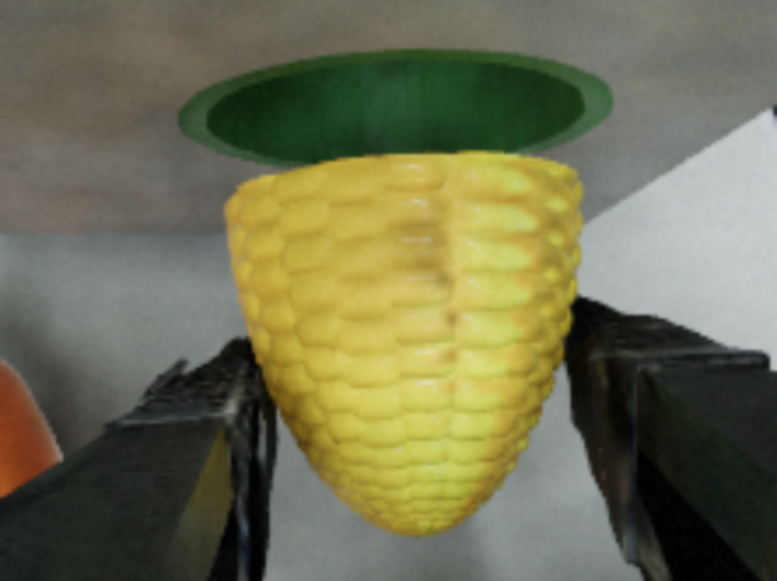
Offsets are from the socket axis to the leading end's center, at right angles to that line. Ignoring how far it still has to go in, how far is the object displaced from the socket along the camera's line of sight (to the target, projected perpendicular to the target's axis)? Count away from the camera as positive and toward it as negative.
+5.4 mm
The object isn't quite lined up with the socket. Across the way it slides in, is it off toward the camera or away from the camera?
away
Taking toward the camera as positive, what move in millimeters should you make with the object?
5.4 mm
